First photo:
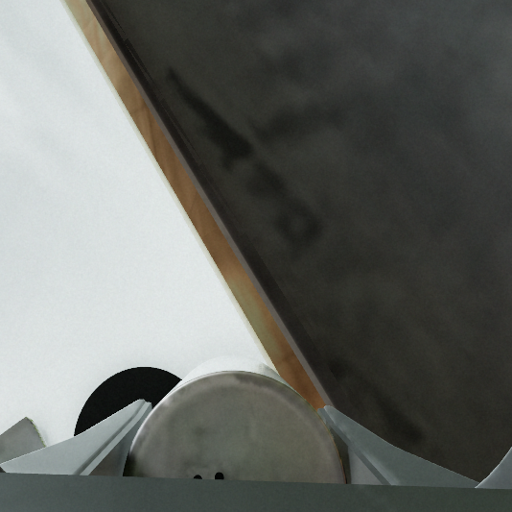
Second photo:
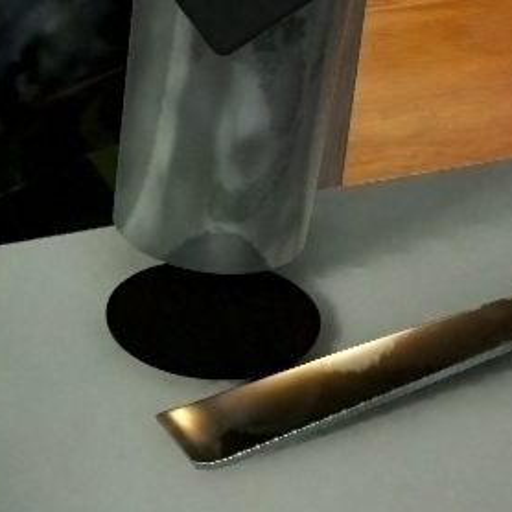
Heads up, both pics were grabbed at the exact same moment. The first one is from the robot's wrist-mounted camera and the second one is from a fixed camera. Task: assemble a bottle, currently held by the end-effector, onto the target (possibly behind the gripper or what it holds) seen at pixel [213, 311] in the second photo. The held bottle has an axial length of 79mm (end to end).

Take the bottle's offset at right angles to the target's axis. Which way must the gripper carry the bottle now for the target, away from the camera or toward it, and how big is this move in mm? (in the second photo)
Toward the camera, 22.0 mm.
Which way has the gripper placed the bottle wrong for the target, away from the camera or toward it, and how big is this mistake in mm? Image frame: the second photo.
Away from the camera, 22.0 mm.
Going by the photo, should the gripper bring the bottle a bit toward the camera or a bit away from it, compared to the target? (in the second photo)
A bit toward the camera, 22.0 mm.
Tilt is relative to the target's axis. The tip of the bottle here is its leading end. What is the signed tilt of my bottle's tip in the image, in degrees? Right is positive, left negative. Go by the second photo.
-4°
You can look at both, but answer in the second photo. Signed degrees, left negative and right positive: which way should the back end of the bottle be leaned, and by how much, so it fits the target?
-4°
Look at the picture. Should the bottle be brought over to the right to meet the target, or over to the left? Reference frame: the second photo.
right
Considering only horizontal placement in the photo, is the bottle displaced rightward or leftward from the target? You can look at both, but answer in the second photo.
It's displaced leftward.
